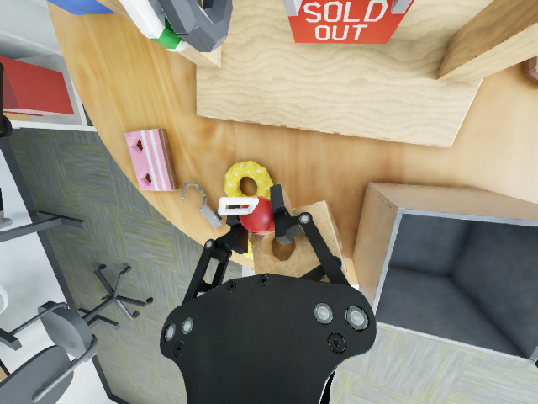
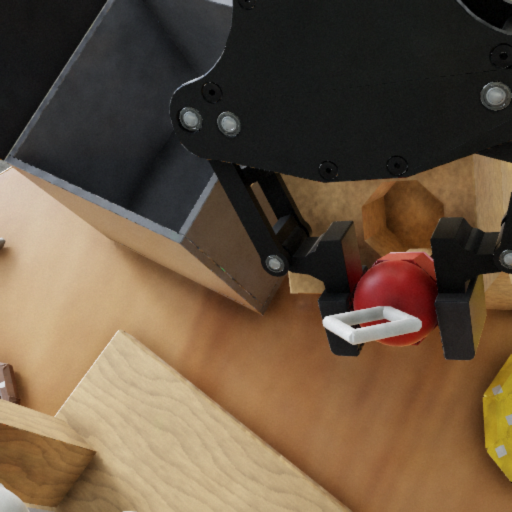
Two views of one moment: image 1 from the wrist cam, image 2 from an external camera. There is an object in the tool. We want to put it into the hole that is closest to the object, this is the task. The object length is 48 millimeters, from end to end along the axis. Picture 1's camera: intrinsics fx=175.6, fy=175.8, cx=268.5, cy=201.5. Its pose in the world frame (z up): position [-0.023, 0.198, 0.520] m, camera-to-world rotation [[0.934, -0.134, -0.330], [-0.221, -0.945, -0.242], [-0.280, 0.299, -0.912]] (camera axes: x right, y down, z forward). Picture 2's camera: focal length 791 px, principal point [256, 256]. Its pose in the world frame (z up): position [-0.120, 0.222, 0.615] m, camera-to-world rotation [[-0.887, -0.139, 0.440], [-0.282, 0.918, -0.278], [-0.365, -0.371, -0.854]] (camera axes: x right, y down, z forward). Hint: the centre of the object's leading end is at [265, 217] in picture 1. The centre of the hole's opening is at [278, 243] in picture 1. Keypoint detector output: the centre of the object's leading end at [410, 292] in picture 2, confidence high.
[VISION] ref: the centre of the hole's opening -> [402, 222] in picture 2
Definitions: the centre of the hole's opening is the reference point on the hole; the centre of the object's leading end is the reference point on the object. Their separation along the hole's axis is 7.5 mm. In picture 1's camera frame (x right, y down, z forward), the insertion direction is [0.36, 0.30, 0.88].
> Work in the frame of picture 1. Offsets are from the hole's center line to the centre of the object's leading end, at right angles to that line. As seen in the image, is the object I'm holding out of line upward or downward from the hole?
upward
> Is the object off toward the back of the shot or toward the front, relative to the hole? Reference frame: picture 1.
Toward the back
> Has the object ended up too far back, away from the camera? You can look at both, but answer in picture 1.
Yes
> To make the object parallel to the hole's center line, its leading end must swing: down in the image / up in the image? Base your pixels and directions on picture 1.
Down
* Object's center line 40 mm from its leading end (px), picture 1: [232, 204]
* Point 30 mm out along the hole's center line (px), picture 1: [260, 238]
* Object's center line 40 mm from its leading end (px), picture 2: [364, 328]
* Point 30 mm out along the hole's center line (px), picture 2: [365, 246]
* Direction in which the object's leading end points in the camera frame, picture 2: [0.43, -0.16, 0.89]
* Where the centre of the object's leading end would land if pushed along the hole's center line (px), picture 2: [418, 285]
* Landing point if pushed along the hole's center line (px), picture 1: [269, 219]
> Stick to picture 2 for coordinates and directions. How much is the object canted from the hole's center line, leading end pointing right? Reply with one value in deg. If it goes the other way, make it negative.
-2
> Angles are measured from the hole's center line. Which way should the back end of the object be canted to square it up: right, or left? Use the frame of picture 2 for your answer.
It should be canted left.
